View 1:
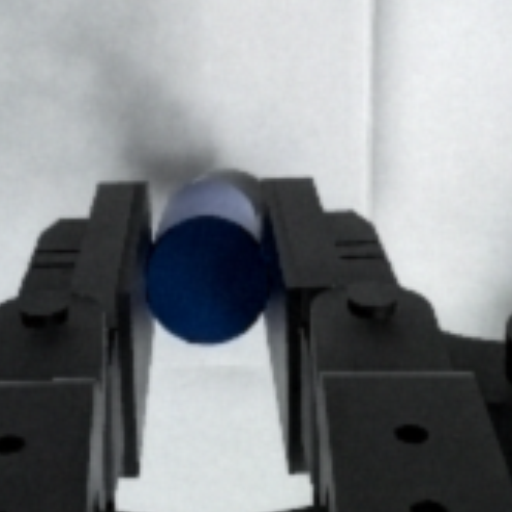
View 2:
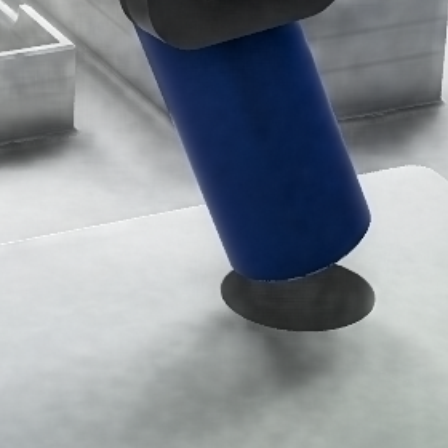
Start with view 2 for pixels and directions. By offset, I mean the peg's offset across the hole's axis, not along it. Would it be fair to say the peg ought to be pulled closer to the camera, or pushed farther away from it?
pushed
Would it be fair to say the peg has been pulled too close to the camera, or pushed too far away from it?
pulled
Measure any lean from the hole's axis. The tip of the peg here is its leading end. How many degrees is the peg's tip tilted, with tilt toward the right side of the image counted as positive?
21.3°
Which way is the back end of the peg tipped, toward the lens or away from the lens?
Toward the lens
